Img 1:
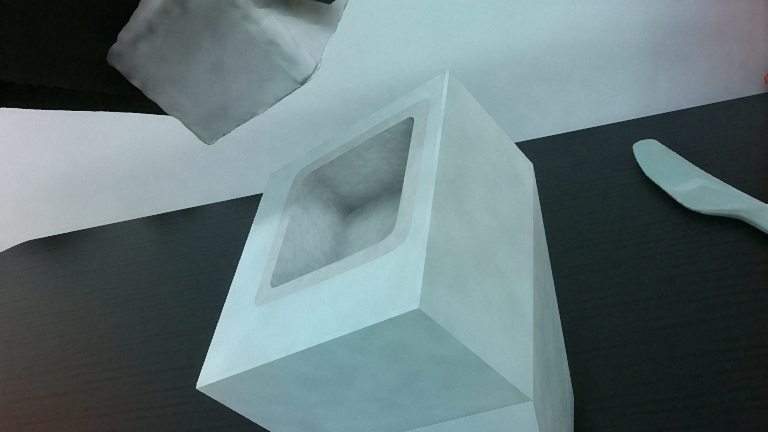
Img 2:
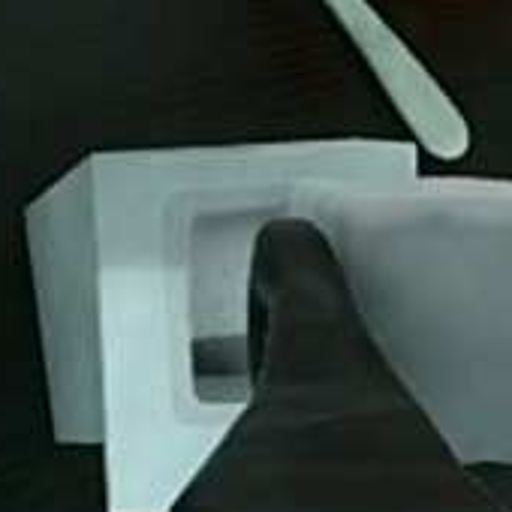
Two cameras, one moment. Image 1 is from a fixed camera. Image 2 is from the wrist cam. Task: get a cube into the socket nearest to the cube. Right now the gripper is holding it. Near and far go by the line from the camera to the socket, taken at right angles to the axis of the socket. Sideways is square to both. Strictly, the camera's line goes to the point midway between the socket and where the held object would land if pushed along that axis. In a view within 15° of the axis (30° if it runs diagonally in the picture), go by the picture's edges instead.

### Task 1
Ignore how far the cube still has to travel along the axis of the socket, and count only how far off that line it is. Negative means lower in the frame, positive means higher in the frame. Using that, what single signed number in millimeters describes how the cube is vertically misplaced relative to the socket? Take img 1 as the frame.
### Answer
+13 mm
